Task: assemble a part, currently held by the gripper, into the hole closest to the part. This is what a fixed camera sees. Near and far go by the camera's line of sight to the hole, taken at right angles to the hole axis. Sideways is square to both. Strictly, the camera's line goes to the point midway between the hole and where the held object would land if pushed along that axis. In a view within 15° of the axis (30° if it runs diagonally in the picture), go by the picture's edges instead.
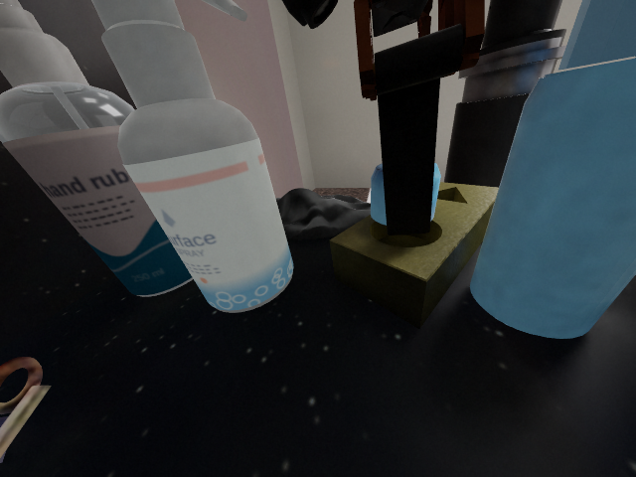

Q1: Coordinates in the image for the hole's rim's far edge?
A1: [404, 214]
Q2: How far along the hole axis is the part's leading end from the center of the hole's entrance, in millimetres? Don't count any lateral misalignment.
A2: 4.0 mm
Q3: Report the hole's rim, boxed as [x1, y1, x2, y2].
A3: [369, 214, 442, 247]
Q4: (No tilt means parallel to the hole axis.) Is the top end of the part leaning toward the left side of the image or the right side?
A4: Right side
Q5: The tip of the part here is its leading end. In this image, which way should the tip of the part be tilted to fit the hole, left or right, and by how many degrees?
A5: Right, 2 degrees
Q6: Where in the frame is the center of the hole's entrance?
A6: [403, 228]
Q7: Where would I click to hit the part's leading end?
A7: [400, 213]
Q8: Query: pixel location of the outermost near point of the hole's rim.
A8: [403, 247]
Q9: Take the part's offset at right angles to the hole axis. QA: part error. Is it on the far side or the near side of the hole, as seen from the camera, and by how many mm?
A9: Far side, 13.6 mm
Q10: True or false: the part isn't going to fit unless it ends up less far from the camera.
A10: True
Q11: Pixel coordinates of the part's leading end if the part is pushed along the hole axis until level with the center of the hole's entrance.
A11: [400, 218]
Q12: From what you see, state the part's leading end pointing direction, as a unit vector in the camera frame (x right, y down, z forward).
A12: [0.13, 0.85, 0.52]
